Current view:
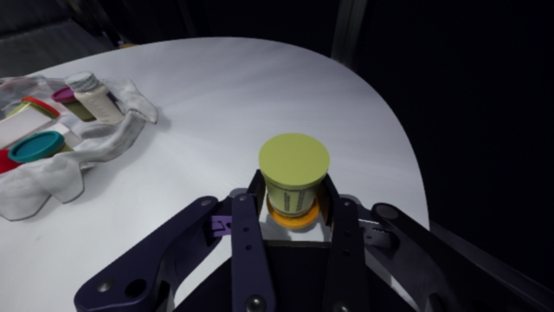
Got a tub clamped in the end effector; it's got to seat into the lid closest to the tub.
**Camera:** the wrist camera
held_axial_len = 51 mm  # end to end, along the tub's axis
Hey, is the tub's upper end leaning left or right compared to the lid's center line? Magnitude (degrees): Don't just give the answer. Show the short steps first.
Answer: Leading end at [290, 196]
50 mm back along its center line: [293, 157]
If it were straight, that would be at [291, 158]
The difference has a component of 1.3 px right
At about 1.54 px/mm, that's 1.3 / 1.54 = 0.8 mm
Its upper end leans asin(0.8 / 50) = 1° that way, so its leading end points left
Final answer: Right, 1°
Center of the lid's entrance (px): [293, 197]
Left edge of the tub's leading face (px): [269, 194]
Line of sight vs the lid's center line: 28°
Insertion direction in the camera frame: [0.05, 0.66, 0.75]
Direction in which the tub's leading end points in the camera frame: [0.03, 0.68, 0.73]
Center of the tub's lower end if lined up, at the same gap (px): [293, 193]
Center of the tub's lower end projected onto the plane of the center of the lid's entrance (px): [290, 200]
